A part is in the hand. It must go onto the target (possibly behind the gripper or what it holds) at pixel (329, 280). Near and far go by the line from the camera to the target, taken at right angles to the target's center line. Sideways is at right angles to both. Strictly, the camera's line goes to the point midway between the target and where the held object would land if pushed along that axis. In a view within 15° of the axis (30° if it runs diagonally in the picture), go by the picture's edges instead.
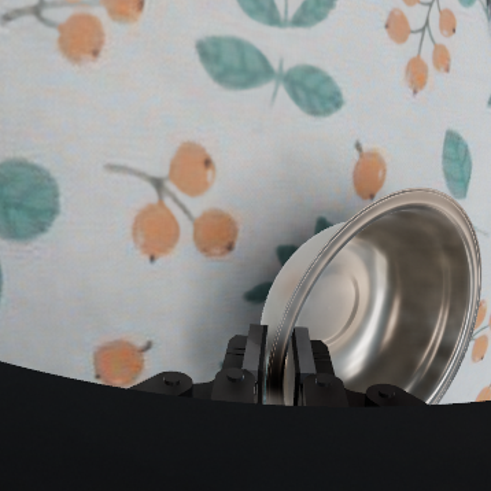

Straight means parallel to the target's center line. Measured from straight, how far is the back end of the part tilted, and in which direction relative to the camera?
6.1°, away from the camera
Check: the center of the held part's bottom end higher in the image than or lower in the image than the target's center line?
Lower
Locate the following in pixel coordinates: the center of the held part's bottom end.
(325, 307)
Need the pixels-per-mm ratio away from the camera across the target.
1.5
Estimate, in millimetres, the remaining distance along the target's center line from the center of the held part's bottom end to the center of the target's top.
6.5 mm
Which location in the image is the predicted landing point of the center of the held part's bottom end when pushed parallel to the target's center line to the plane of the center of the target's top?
(317, 302)
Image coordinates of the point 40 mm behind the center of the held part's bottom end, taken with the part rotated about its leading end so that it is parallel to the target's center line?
(382, 335)
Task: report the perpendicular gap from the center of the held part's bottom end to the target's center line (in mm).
12.7 mm
